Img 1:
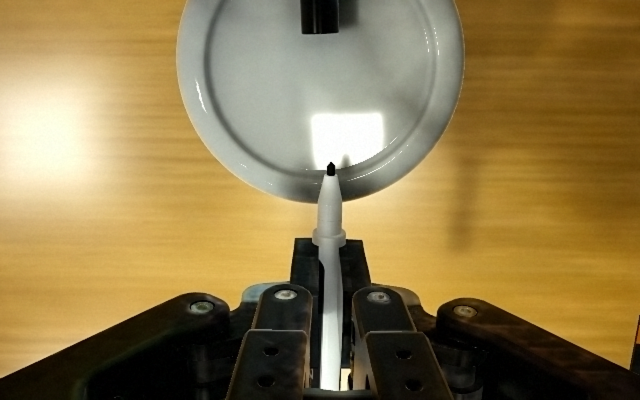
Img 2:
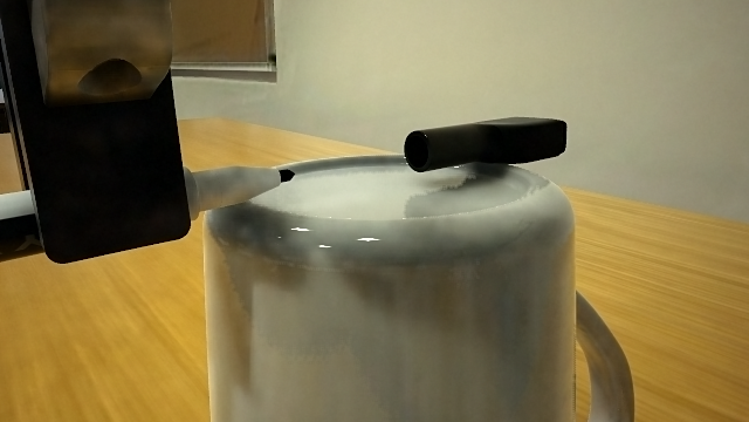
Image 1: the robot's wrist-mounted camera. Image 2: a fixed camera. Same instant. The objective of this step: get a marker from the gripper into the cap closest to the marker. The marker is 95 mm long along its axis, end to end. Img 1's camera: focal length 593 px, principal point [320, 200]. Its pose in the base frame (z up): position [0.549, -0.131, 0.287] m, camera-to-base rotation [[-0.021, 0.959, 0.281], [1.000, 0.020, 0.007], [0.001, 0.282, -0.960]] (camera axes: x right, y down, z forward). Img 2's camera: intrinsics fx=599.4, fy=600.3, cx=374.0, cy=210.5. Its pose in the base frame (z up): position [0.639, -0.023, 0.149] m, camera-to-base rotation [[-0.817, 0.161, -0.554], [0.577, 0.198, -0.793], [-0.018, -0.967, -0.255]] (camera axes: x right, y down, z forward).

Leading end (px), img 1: [331, 160]
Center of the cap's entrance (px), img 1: [320, 33]
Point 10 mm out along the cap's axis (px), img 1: [321, 72]
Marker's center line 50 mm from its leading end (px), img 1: [326, 320]
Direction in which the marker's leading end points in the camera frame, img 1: [0.02, -0.95, -0.32]
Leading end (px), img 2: [295, 173]
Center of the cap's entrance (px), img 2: [417, 151]
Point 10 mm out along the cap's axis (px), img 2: [384, 157]
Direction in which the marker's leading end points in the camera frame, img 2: [0.82, -0.20, 0.54]
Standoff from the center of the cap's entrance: 3.41 cm
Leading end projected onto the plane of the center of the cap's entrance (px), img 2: [422, 152]
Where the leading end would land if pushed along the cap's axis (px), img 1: [326, 33]
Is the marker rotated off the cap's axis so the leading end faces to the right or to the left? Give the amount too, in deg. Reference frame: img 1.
Right, 4°
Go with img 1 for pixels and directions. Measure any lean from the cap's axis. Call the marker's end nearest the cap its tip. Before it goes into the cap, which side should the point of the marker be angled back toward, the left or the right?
It should be angled back toward the left.
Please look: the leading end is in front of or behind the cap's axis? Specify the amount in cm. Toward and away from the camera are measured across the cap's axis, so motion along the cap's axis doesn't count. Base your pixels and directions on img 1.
0.00 cm
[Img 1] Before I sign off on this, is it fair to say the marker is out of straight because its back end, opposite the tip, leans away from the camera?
Yes
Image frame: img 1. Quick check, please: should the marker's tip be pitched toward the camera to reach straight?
No
